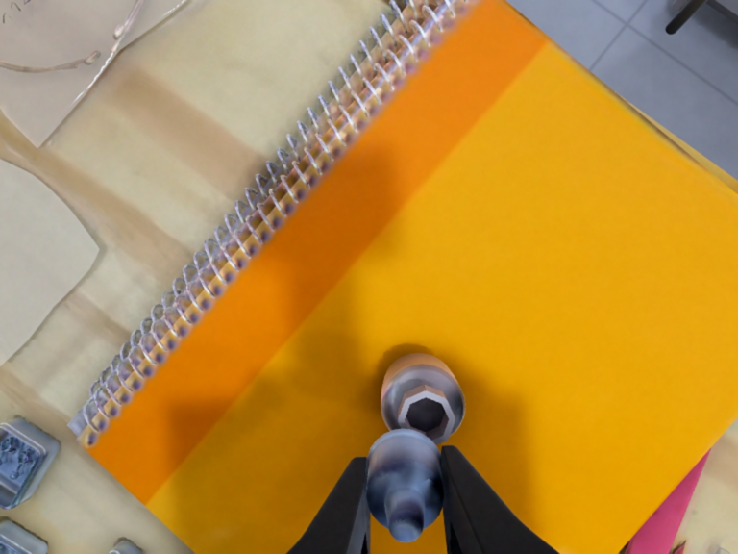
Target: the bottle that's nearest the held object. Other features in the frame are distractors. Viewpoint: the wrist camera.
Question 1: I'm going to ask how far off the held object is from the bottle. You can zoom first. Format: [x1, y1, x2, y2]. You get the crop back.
[300, 344, 510, 554]
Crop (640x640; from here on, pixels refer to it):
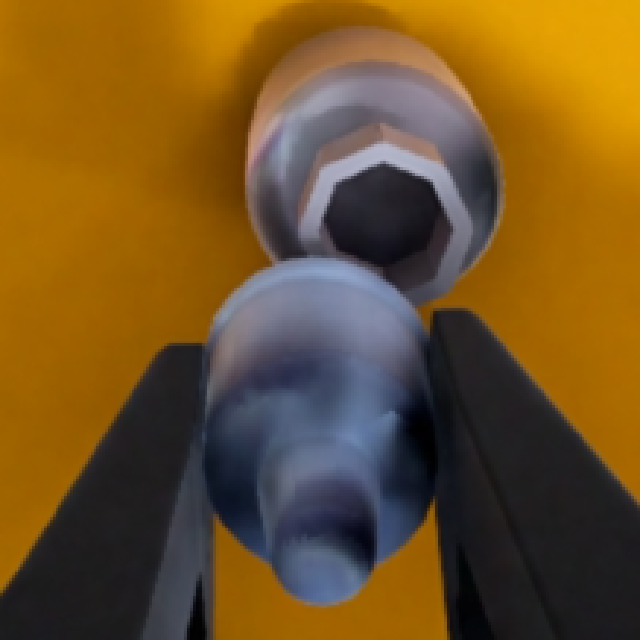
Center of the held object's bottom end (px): [320, 365]
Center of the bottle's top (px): [385, 229]
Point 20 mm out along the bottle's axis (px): [403, 313]
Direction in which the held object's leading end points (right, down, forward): [0.06, -0.16, 0.99]

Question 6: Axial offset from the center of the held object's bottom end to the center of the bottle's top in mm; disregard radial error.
Unclear from nearly end-on: roughly 0 to 7 mm. A look from the side would help.
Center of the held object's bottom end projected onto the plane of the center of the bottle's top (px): [320, 357]

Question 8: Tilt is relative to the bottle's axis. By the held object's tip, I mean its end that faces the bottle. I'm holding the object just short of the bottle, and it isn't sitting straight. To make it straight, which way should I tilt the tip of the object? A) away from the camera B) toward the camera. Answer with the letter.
A

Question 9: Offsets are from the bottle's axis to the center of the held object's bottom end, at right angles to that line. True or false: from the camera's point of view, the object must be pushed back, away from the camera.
False

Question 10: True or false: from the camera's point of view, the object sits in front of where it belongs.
False

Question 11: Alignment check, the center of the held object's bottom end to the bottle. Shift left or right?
Right

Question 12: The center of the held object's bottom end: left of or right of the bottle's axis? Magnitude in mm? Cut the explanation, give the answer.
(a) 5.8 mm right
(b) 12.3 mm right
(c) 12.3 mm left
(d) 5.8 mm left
d
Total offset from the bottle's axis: 10.5 mm
